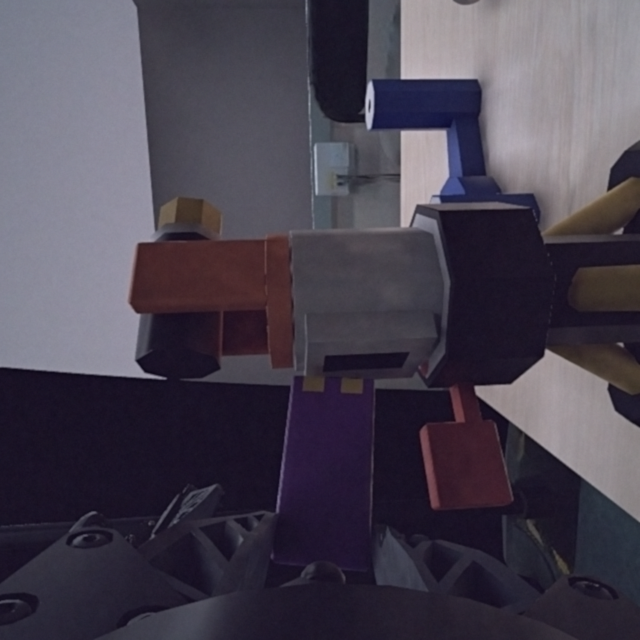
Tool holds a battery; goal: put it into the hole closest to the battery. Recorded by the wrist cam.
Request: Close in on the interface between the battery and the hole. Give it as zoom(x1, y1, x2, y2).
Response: zoom(120, 230, 480, 590)
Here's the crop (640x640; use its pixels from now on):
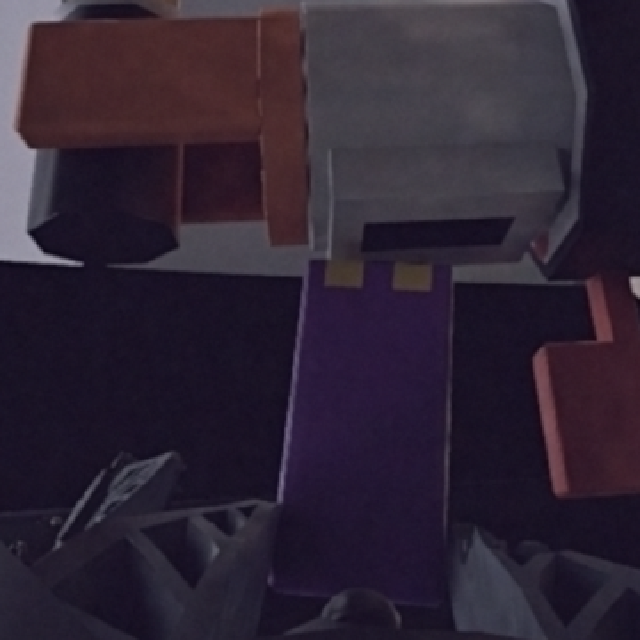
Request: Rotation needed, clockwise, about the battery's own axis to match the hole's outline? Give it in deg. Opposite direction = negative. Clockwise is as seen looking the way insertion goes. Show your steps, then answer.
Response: Across its leading end, its midline runs from (311, 268) to (453, 275)
Matched to the hole, that would run from (310, 265) to (452, 278)
So it's rolled about 8° counterclockwise
Answer: 8
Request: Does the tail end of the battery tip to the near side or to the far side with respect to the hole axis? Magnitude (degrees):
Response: 2° to the near side
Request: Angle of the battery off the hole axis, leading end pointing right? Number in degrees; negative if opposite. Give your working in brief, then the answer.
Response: Leading end at (381, 272)
30 mm back along its center line: (368, 458)
If it were straight, that would be at (397, 459)
The difference has a component of 28.9 px left
At about 6.59 px/mm, that's 28.9 / 6.59 = 4.4 mm
Its tail end leans asin(4.4 / 30) = 8° that way, so its leading end points right
Answer: 8
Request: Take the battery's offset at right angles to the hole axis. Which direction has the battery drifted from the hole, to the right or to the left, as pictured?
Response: It has drifted to the left.
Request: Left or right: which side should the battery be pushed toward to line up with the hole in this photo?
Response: right
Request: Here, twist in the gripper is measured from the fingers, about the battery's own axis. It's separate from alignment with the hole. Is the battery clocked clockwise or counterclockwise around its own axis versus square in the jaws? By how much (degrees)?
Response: 8° counterclockwise
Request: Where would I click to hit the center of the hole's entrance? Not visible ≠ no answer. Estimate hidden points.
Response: (436, 235)
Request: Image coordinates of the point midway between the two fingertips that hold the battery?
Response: (363, 527)
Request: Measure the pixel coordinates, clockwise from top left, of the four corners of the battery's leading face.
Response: (306, 255), (453, 262), (452, 287), (315, 281)
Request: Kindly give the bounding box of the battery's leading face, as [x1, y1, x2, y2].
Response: [306, 255, 453, 287]
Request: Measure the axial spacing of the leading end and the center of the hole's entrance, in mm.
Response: 5.2
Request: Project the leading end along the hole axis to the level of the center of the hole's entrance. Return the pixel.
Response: (379, 243)
